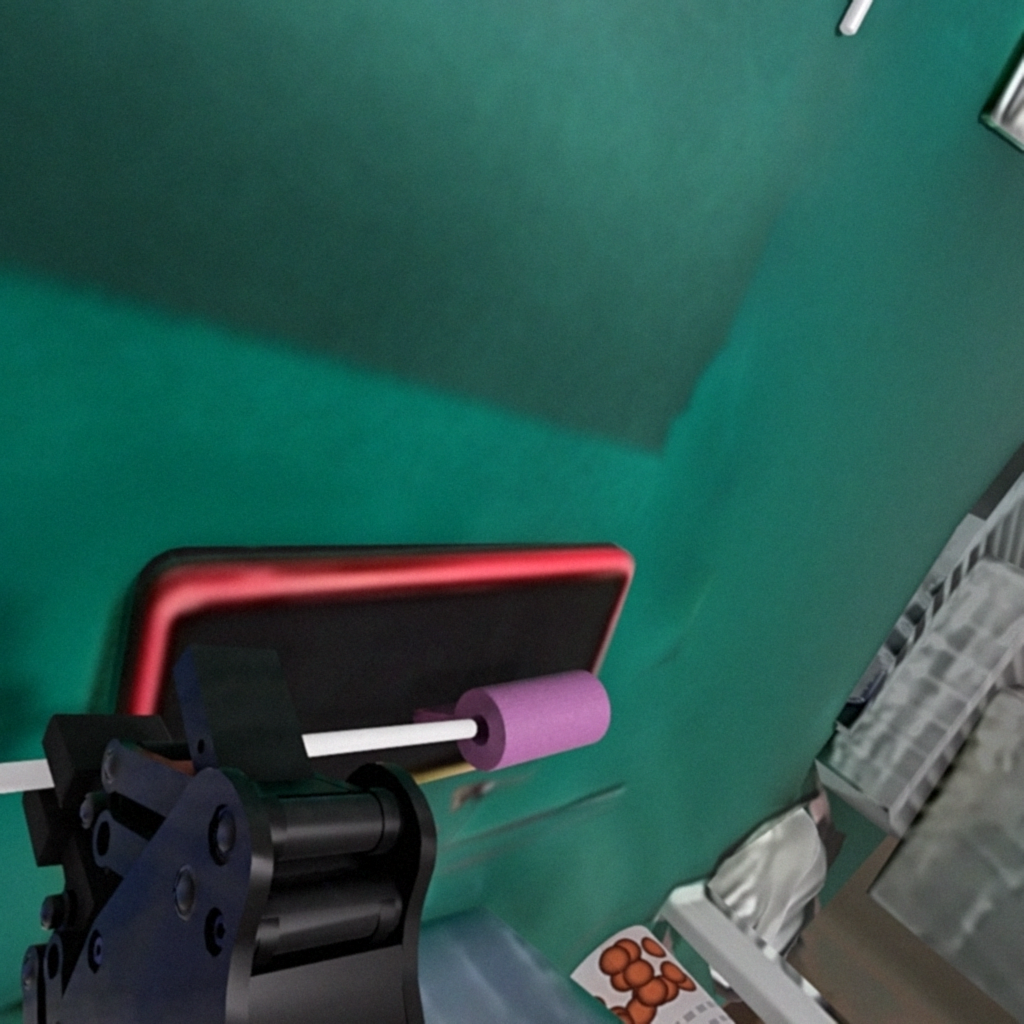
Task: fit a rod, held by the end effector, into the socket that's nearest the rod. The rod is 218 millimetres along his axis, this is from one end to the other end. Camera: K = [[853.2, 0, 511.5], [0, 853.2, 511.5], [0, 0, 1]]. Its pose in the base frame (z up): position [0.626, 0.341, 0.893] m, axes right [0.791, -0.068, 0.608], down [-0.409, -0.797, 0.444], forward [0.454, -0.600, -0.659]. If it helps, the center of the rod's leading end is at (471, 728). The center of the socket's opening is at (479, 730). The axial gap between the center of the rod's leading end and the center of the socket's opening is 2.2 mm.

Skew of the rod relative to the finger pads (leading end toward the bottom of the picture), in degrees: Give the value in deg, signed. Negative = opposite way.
0
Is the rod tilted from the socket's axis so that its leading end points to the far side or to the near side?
Far side
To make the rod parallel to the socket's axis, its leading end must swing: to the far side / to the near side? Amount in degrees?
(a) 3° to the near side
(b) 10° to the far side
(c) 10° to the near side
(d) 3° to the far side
c
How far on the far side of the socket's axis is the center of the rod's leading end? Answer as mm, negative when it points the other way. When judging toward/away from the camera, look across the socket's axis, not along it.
0.3
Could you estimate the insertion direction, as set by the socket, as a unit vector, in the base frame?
[0.89, -0.46, 0.00]
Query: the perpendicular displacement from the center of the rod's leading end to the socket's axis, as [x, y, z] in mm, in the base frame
[-0.2, -0.4, 0.8]
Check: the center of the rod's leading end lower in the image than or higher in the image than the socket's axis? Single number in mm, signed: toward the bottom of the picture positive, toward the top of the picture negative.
-0.9
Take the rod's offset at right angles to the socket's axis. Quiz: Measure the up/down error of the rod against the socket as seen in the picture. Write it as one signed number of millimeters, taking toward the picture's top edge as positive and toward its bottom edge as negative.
+0.9 mm
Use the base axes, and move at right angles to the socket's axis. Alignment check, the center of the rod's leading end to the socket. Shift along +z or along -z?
+z
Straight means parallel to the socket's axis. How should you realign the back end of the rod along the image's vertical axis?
Tilt it down
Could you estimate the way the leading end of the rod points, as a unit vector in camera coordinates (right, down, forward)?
[0.63, 0.12, 0.77]
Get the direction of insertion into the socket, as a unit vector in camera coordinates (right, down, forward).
[0.74, 0.00, 0.68]
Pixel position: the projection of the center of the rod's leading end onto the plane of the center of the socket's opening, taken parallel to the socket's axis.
(477, 726)
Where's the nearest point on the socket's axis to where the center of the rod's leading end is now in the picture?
(472, 731)
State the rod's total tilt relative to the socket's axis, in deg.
11°
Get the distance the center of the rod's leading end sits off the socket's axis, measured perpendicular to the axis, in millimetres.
1.0 mm
